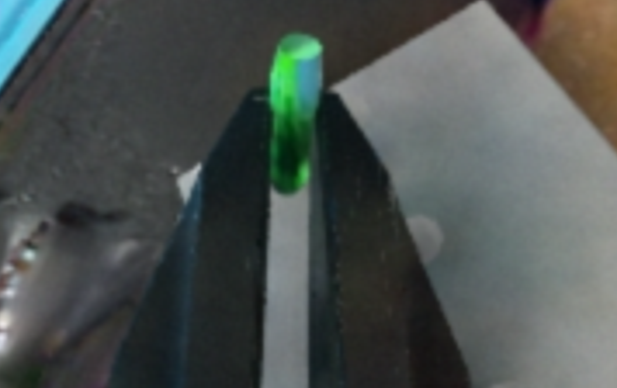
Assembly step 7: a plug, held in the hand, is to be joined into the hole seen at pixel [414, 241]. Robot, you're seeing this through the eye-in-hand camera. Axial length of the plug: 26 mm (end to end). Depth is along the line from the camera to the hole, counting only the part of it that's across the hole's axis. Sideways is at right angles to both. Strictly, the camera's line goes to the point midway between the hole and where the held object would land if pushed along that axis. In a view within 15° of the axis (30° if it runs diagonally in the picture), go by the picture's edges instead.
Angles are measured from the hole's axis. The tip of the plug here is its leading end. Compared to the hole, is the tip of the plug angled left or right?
Left.
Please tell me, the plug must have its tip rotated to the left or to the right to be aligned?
To the right.
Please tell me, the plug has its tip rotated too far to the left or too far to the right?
Too far to the left.
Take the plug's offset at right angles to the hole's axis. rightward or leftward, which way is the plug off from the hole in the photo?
leftward
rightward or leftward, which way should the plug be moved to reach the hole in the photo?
rightward
